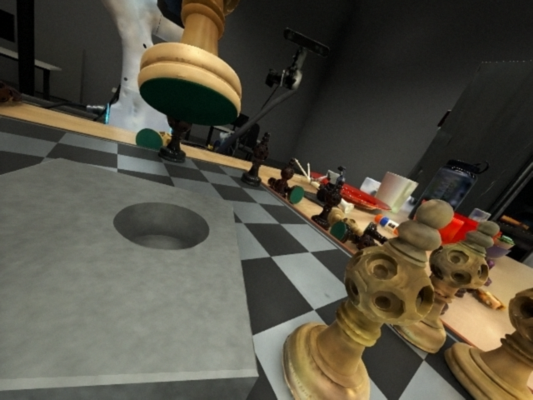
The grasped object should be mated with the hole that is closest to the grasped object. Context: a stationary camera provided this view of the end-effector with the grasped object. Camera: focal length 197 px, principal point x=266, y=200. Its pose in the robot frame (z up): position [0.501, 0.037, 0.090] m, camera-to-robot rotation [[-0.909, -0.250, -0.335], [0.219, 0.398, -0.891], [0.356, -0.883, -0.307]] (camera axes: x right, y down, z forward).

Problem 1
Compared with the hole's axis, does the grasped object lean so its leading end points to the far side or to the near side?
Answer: Near side
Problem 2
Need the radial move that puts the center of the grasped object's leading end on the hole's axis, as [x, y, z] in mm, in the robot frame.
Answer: [-0.5, -0.1, 0.0]
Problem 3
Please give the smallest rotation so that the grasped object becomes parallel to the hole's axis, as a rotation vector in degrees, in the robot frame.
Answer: [-23, -9, 0]
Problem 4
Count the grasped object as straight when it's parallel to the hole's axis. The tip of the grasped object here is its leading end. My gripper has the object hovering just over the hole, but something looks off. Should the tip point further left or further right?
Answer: Further left.
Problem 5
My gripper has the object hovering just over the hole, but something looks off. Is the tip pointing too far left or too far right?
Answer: Too far right.
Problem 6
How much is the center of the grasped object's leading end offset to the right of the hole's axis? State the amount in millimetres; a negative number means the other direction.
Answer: 0
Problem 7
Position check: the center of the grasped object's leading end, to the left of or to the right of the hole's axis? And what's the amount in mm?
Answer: 0 mm
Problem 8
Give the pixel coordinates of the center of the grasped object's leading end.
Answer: x=192, y=108
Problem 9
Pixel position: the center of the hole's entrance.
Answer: x=167, y=222
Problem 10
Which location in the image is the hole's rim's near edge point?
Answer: x=160, y=249
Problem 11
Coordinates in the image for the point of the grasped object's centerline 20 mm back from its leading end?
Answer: x=199, y=43
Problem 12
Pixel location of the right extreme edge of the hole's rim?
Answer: x=210, y=228
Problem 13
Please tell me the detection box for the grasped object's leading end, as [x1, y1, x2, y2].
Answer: [137, 78, 239, 126]
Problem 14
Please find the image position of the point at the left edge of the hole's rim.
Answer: x=115, y=215
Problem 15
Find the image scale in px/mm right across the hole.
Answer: 3.0
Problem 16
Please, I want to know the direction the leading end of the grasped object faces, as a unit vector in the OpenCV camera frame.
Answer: [-0.10, 0.99, -0.02]
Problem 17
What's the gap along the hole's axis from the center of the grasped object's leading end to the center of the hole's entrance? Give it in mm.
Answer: 41 mm
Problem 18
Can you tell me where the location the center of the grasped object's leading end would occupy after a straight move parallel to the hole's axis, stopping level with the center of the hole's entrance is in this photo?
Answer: x=165, y=222
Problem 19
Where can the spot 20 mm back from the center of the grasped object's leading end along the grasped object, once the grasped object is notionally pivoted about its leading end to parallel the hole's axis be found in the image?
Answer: x=210, y=32
